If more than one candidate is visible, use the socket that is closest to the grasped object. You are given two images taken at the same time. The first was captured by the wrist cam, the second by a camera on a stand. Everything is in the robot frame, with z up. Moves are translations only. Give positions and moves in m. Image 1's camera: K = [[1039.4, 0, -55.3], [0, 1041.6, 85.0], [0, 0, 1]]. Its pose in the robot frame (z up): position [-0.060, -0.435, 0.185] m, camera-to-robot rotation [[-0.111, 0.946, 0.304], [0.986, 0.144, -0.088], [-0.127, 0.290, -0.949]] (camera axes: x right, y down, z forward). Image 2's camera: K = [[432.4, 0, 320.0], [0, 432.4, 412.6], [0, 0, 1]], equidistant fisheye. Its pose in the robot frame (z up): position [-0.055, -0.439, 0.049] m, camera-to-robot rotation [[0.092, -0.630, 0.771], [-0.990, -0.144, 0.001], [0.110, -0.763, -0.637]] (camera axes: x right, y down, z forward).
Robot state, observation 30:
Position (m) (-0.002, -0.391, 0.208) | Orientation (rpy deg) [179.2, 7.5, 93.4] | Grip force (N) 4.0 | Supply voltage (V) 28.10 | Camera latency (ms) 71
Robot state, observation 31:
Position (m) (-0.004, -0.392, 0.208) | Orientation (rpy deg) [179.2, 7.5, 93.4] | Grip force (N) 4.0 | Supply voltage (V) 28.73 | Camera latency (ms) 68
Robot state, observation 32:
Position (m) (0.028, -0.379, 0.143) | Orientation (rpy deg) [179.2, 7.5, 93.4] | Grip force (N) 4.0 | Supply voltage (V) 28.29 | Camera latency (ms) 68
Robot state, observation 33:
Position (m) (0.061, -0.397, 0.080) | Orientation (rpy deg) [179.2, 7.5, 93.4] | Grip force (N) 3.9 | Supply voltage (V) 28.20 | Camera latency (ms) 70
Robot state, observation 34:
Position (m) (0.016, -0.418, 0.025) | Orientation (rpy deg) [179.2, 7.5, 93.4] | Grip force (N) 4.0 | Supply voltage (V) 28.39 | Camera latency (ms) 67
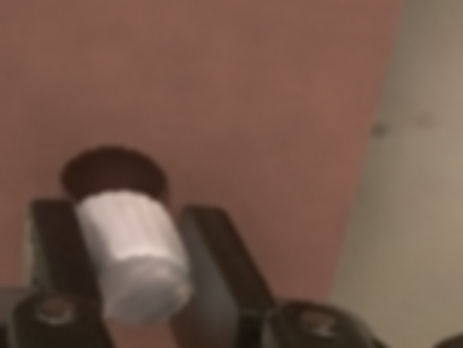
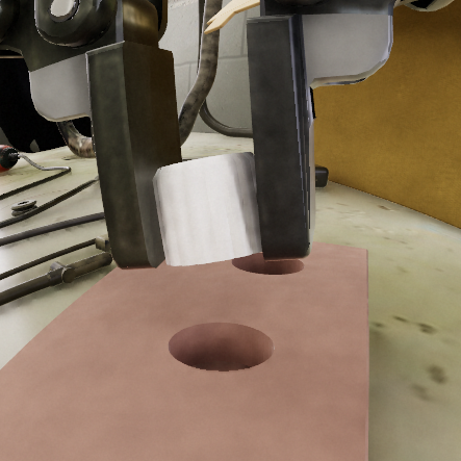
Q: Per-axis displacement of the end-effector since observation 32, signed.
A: (-0.012, -0.039, -0.118)
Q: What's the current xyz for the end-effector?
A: (0.016, -0.418, 0.025)
